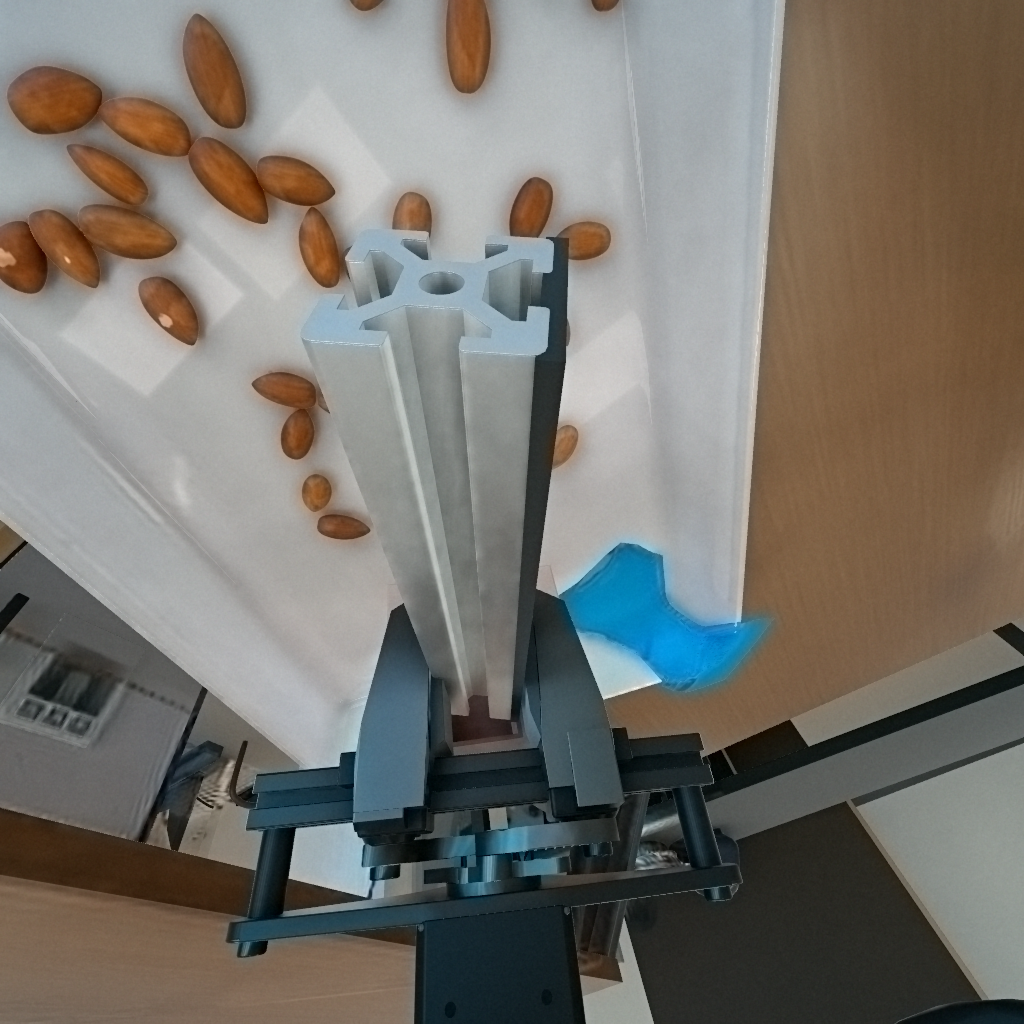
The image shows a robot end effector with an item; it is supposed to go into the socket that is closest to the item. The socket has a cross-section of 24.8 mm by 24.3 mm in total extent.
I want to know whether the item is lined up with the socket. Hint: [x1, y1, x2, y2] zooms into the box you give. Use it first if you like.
[330, 450, 650, 770]
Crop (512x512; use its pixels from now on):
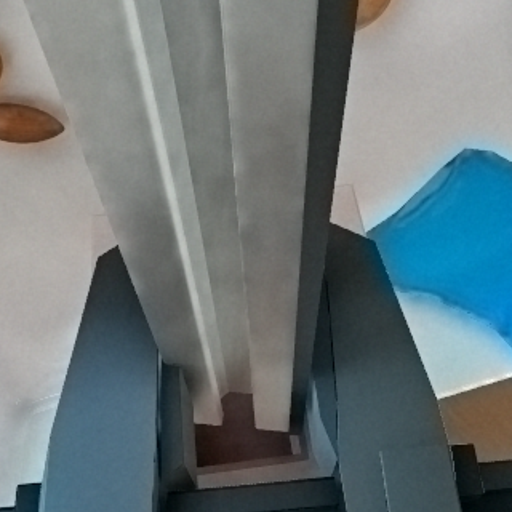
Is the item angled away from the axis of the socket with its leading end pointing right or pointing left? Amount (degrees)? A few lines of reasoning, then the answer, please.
Leading end at (249, 371)
50 mm back along its center line: (239, 260)
If it were straight, that would be at (244, 234)
The difference has a component of 7.0 px left
At about 7.36 px/mm, that's 7.0 / 7.36 = 1.0 mm
Its tail end leans asin(1.0 / 50) = 1° that way, so its leading end points right
=> right, 1 deg
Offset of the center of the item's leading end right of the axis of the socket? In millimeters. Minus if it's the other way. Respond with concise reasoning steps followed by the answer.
Leading end at (249, 371), socket at (230, 400)
Gap along the axis ≈ 15.0 mm
Pushed straight in, it lands at (250, 399)
Its miss has a component of 19.4 px right
Scale that way ≈ 4.93 px/mm
Offset = 19.4 / 4.93 = 3.9 mm
=> 3.9
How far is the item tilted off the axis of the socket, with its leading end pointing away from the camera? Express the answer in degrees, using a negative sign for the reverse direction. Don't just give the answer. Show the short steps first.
Leading end at (249, 371)
50 mm back along its center line: (239, 260)
If it were straight, that would be at (244, 234)
The difference has a component of 24.9 px toward the camera
At about 6.5 px/mm, that's 24.9 / 6.5 = 3.8 mm
Its tail end leans asin(3.8 / 50) = 4° that way, so its leading end points away from the camera
=> 4
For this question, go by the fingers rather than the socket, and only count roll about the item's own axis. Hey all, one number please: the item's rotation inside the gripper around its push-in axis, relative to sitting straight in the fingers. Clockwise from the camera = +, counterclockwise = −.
10°
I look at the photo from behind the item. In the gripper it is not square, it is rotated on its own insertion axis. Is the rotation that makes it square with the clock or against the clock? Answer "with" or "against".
against
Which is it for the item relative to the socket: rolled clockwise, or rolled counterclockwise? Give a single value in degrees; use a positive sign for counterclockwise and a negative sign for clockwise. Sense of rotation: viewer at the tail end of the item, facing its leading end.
-14
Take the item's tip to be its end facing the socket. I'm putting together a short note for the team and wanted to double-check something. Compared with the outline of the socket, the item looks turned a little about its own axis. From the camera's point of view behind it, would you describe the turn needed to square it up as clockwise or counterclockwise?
Counterclockwise
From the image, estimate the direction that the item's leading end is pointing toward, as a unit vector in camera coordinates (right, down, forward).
[-0.02, 0.59, 0.81]
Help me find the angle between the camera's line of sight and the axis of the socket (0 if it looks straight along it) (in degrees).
19 deg
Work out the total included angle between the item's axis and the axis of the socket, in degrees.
5 deg
